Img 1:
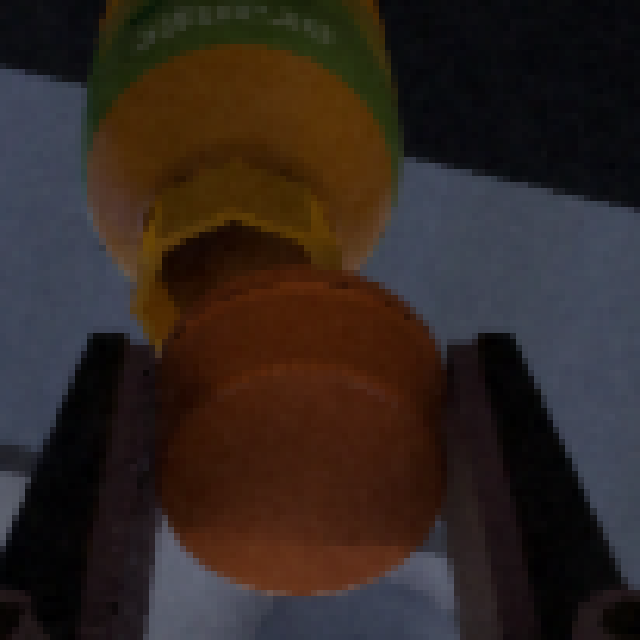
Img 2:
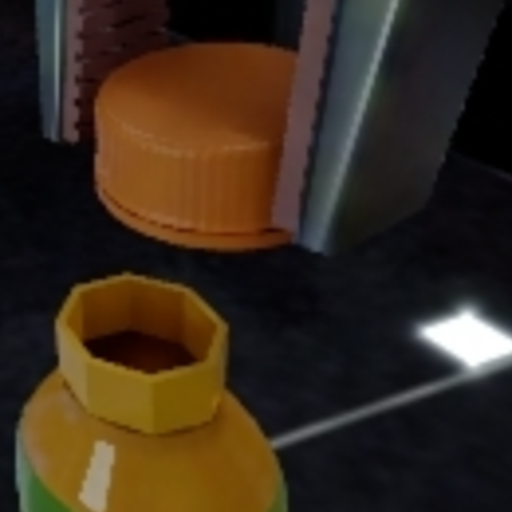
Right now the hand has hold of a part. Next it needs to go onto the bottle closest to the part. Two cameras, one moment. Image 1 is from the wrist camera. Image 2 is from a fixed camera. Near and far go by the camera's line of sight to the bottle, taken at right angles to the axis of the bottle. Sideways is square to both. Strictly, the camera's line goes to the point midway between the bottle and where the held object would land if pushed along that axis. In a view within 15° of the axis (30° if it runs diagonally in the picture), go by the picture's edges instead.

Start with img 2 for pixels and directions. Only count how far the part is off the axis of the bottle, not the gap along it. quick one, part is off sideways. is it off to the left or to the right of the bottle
to the right

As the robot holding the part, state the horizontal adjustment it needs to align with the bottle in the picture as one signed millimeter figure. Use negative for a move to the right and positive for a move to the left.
+10 mm

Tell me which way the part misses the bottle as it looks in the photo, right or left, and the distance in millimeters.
Right, 10 millimeters
